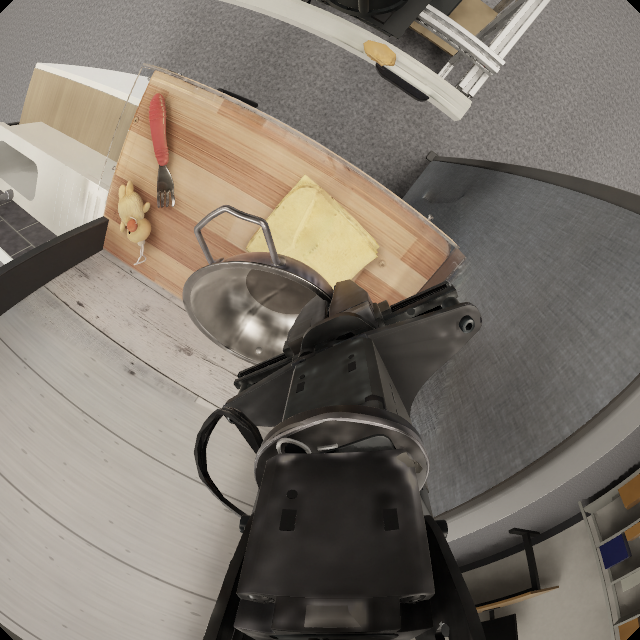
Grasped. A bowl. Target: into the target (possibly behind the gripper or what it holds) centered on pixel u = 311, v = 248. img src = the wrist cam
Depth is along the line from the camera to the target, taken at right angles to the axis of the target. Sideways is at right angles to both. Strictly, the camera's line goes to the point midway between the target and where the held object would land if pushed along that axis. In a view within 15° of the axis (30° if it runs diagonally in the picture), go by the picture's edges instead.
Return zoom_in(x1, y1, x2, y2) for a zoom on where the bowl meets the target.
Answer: zoom_in(180, 90, 490, 400)
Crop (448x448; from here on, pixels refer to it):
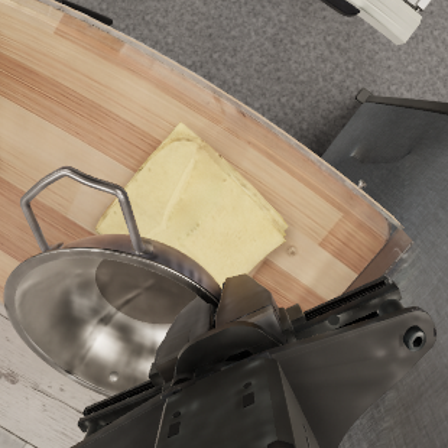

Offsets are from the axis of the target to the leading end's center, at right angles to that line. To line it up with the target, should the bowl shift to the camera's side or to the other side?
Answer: the other side

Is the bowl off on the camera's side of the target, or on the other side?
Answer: the camera's side

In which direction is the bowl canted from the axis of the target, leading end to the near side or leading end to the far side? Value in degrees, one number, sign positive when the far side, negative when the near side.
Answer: -21

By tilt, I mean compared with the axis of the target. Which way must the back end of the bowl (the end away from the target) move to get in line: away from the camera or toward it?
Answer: Toward it

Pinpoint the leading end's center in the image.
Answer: (145, 287)

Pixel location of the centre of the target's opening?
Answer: (190, 228)

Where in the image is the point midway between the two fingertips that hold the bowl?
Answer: (231, 306)

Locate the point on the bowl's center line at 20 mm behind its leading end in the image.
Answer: (131, 324)

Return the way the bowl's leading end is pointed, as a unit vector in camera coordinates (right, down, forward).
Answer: [0.20, -0.78, 0.59]

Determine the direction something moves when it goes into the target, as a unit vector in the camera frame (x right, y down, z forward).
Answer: [0.12, -0.51, 0.85]

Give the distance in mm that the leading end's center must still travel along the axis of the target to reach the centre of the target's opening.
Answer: Can't tell exactly at this size: probably 125 to 159 mm. A closer look would settle it.

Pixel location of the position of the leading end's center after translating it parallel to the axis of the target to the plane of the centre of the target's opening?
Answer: (192, 203)
